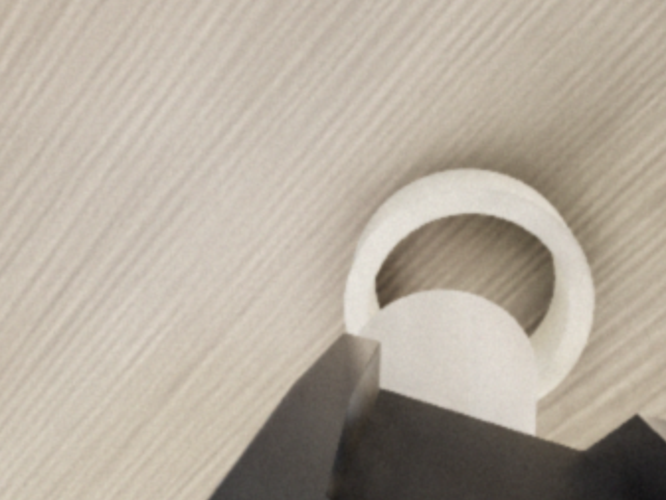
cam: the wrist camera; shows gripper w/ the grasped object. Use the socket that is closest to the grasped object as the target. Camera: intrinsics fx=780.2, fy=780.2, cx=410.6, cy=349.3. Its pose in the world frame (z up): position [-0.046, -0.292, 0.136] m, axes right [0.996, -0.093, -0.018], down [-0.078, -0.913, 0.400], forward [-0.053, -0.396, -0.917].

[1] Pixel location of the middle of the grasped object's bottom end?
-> (441, 378)
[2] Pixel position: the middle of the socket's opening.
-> (468, 312)
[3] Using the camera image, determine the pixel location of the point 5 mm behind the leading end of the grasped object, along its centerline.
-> (442, 396)
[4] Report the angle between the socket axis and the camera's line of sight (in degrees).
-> 21°
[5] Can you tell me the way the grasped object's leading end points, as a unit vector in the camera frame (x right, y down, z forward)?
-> [0.00, -0.39, 0.92]
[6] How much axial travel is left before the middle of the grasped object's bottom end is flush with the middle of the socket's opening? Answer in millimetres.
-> 30 mm
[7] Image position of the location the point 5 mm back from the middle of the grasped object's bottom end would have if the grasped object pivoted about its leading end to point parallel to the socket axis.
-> (441, 396)
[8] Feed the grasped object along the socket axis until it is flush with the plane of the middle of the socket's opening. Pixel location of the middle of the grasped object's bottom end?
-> (437, 298)
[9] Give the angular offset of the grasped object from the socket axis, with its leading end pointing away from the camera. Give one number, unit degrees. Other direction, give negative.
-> 0
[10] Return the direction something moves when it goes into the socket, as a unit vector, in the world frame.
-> [0.00, 0.00, -1.00]
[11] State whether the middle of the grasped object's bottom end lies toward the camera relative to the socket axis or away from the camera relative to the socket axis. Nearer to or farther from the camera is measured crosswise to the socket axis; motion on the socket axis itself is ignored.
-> toward
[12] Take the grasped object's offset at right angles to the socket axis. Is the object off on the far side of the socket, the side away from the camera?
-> No
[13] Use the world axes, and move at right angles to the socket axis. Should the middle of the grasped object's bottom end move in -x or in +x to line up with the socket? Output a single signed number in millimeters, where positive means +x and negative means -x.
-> +5
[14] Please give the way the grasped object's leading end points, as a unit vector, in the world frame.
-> [-0.02, 0.00, -1.00]
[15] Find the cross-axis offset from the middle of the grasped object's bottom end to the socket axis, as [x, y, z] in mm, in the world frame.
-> [4.9, -3.0, 0.0]
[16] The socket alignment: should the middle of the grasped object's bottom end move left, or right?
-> right
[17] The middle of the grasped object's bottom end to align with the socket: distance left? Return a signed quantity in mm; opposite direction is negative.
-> -5
